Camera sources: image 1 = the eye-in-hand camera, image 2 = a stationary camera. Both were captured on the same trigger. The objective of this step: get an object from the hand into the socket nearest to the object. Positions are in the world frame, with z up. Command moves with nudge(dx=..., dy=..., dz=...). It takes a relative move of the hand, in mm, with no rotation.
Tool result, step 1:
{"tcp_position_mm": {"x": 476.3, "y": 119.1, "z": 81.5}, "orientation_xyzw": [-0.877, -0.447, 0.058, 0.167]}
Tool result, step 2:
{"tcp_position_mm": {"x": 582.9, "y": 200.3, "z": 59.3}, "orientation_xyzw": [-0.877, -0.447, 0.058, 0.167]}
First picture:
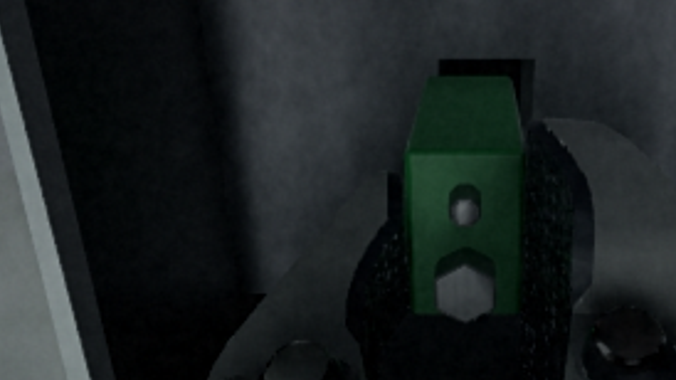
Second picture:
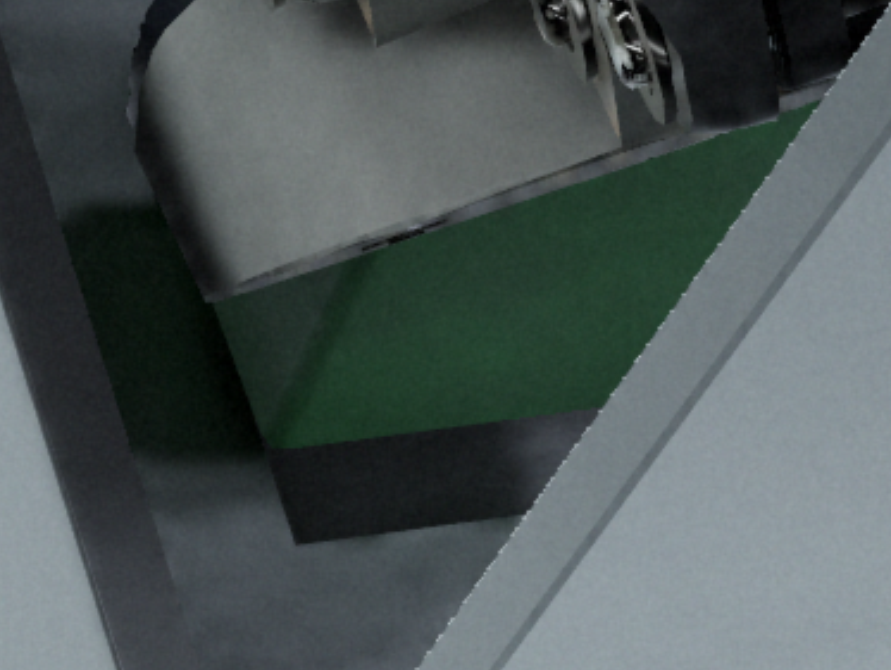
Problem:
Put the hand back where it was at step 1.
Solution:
nudge(dx=-106.6, dy=-81.2, dz=22.2)
